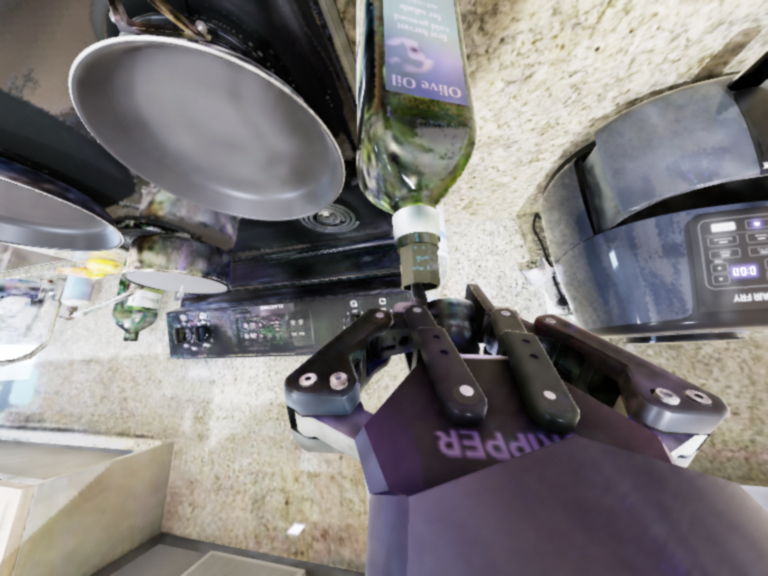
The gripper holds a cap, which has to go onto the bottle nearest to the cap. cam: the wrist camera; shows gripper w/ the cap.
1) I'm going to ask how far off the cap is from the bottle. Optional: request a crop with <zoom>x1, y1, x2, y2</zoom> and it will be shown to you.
<zoom>390, 250, 530, 390</zoom>
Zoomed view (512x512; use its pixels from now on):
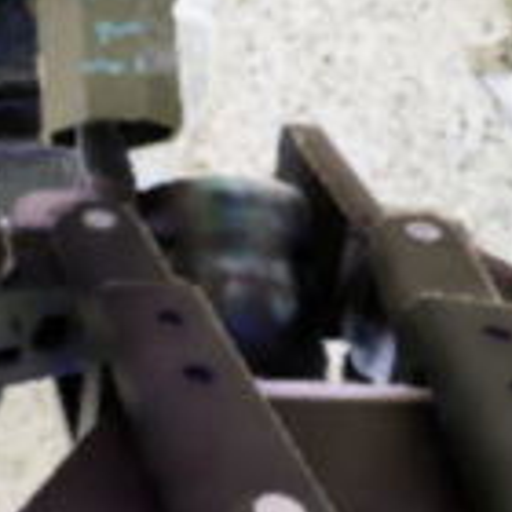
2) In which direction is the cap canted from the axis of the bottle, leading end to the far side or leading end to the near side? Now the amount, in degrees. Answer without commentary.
Far side, 11.4°
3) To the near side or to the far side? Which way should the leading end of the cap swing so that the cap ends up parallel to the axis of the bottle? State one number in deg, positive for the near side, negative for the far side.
11.4
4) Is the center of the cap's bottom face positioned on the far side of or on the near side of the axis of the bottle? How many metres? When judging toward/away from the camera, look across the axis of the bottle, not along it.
Unclear from this view: probably between 0.009 m to the near side and 0.003 m to the far side. I'd look again from closer, or from another side.
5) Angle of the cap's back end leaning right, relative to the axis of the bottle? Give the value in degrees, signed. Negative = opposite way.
-1.6
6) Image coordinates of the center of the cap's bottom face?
(211, 211)
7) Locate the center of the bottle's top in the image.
(111, 136)
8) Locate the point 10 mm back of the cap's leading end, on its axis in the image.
(215, 269)
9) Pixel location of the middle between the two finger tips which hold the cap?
(194, 167)
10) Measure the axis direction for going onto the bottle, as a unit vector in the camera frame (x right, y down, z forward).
[-0.03, -0.97, 0.25]
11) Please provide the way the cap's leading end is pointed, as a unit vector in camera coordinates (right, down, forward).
[0.04, -0.90, 0.43]
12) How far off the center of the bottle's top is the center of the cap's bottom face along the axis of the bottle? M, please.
0.015 m
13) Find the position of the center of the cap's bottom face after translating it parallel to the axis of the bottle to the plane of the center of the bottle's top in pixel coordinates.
(203, 125)
